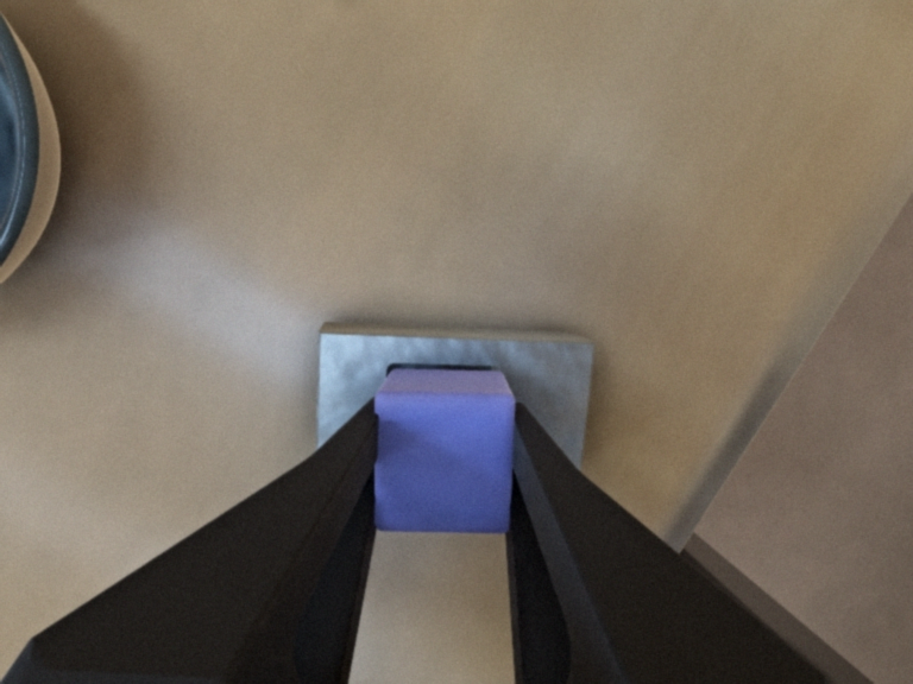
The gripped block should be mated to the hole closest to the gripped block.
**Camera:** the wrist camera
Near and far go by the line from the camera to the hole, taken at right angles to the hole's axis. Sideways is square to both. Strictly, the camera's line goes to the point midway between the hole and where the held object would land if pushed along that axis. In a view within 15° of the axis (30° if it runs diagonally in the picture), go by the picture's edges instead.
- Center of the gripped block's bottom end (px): (445, 426)
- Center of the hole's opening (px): (442, 423)
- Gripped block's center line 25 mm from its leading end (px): (443, 464)
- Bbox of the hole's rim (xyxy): [381, 362, 502, 481]
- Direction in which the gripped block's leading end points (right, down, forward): [0.00, -0.14, 0.99]
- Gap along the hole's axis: 3.2 mm
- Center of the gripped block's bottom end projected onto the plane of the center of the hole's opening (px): (444, 422)
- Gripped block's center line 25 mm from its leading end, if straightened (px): (464, 466)
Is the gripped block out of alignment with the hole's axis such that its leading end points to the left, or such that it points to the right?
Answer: Right
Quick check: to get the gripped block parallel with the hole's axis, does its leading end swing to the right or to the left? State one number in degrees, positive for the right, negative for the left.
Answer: -8
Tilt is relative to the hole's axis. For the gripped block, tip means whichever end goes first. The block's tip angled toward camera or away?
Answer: away
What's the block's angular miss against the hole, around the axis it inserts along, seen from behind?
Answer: 2 degrees counterclockwise
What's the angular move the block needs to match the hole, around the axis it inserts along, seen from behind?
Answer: 2 degrees clockwise
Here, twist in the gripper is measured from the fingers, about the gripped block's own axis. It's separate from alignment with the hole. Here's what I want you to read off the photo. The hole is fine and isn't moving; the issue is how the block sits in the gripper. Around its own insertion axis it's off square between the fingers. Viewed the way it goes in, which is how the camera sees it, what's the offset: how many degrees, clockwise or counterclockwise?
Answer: 2 degrees counterclockwise
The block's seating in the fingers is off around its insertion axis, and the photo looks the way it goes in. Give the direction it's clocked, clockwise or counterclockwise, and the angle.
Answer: counterclockwise, 2°
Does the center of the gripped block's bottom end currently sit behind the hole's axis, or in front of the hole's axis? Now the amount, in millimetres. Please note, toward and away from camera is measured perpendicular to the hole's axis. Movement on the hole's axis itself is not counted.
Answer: In front, 0.1 mm
